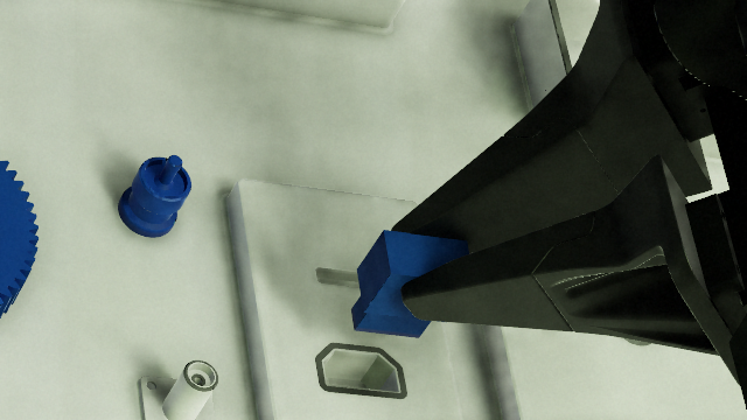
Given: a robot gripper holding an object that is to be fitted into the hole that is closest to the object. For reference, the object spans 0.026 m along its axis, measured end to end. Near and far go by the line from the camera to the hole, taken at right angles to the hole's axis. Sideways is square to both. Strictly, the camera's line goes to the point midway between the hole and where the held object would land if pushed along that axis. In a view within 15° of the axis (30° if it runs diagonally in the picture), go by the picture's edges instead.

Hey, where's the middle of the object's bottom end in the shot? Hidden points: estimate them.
[384, 320]
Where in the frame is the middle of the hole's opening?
[360, 370]
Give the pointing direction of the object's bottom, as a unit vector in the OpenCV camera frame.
[-0.39, 0.58, 0.72]
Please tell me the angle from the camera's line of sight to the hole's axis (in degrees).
42°
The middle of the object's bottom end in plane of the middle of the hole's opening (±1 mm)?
no
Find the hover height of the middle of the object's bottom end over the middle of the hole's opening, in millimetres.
17.7 mm
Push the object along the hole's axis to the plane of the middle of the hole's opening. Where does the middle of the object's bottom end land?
[355, 361]
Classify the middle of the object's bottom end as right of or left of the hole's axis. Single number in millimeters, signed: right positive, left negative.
-2.1
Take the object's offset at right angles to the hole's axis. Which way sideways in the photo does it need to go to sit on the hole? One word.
right
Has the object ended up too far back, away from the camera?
Yes
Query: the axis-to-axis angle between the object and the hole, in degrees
1°
